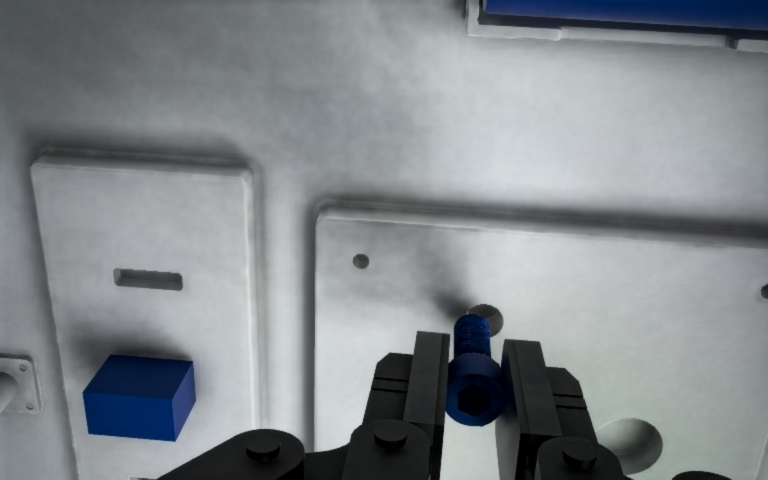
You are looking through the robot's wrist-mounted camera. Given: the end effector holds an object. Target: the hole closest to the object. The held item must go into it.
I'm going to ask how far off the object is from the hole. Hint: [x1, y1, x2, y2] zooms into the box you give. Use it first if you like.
[410, 280, 550, 420]
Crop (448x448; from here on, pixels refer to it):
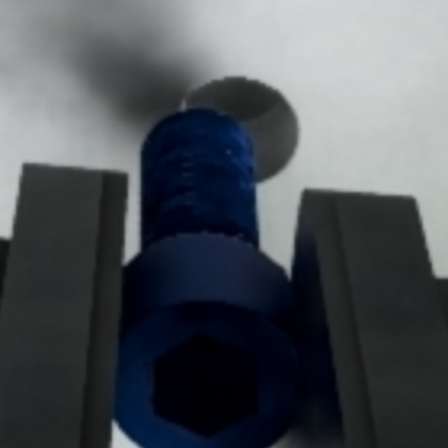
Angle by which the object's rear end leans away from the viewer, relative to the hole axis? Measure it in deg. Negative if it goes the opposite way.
-1
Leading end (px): x=196, y=157
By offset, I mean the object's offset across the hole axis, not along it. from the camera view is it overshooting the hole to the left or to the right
to the left
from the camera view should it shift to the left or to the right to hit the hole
to the right
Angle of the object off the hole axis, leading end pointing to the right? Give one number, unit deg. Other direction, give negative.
0
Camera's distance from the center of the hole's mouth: 18.9 cm
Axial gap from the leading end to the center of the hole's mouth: 4 mm
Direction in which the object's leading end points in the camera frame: [0.08, -0.40, 0.91]
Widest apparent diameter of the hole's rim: 124 px
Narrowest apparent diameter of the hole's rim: 104 px
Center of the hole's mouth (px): x=235, y=133
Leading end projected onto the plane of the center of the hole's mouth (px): x=196, y=130
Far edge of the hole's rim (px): x=236, y=186
